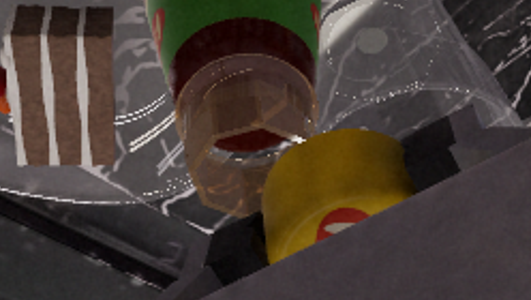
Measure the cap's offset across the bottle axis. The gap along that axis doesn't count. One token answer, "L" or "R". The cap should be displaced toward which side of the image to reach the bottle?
L
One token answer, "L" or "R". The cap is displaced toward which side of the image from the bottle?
R
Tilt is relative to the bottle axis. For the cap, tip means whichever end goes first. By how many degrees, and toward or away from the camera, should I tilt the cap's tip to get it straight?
5 degrees, toward the camera.
